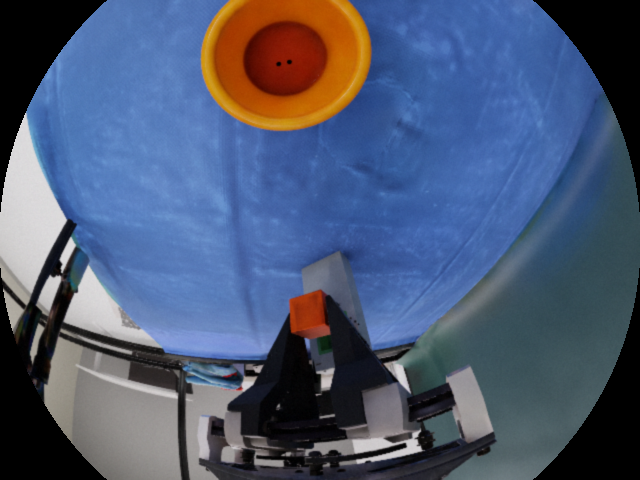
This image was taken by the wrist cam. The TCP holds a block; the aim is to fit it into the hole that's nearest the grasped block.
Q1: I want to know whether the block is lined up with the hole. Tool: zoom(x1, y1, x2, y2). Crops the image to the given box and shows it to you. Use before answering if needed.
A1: zoom(270, 280, 380, 390)
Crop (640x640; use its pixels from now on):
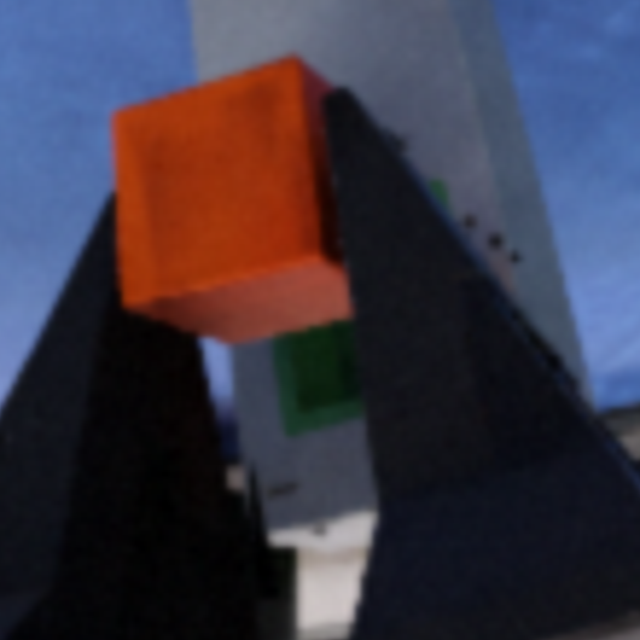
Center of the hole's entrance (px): (364, 308)
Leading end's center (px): (302, 235)
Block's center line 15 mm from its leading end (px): (248, 203)
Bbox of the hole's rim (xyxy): [276, 200, 463, 414]
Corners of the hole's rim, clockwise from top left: (276, 255), (428, 200), (463, 365), (299, 414)
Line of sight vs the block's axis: 30°
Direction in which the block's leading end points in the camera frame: [0.44, 0.54, 0.72]
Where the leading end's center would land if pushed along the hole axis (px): (399, 285)

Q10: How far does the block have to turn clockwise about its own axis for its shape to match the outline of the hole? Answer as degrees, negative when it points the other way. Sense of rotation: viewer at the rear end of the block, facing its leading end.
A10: -3

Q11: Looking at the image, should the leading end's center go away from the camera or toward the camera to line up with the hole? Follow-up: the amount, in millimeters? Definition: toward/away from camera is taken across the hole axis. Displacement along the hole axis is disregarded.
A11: 3 mm away

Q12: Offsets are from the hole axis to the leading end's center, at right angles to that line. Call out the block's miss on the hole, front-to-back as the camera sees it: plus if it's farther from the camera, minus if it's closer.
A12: -3 mm

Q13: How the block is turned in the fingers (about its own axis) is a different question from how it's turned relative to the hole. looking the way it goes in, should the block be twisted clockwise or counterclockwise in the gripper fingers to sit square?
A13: counterclockwise

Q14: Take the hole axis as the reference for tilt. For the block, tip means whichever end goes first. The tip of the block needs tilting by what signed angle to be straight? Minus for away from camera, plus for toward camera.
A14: +5°

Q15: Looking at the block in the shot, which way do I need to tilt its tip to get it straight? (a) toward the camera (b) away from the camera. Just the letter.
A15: a
